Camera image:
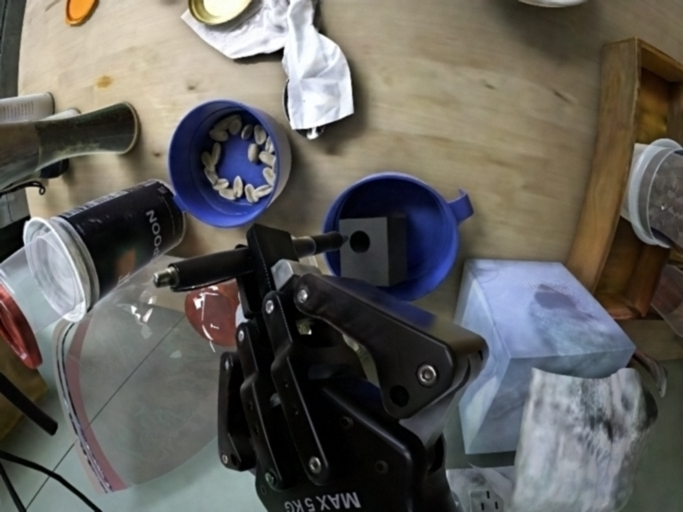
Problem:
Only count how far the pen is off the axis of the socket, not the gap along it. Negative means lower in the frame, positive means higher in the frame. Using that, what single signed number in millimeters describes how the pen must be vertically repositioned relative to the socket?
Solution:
-3.7 mm

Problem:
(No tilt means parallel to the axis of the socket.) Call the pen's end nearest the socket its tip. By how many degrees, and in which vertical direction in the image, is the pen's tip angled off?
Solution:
4° up

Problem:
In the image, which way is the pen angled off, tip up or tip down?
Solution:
Tip up

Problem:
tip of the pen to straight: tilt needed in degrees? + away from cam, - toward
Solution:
-3°
